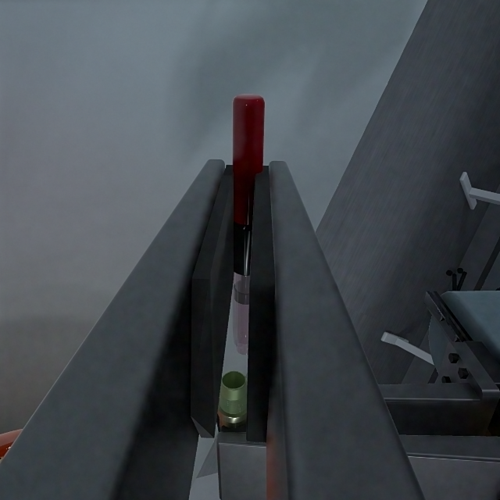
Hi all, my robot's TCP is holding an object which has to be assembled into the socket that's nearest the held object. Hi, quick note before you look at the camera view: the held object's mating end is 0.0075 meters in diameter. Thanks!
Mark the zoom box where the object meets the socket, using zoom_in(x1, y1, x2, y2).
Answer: zoom_in(160, 260, 330, 430)
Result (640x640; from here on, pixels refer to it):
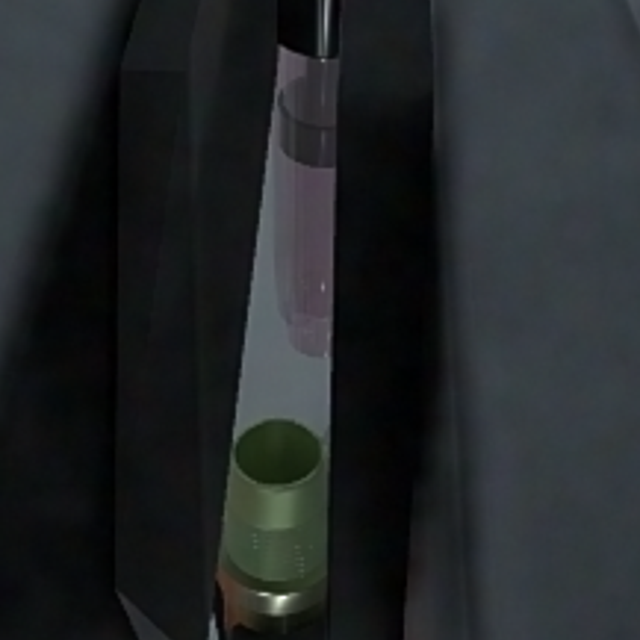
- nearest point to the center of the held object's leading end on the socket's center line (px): (276, 328)
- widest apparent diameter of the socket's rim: 87 px
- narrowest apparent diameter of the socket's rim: 64 px
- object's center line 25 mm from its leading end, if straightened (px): (324, 57)
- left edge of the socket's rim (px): (233, 452)
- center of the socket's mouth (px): (277, 452)
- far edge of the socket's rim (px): (278, 420)
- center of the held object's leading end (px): (321, 331)
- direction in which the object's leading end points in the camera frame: [-0.02, 0.84, 0.54]
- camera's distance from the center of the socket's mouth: 12.9 cm
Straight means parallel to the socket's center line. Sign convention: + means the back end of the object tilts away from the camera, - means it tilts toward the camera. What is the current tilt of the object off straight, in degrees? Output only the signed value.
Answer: -6
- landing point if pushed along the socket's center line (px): (319, 456)
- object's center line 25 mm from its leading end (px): (324, 78)
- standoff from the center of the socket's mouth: 13.2 mm
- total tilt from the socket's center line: 6°
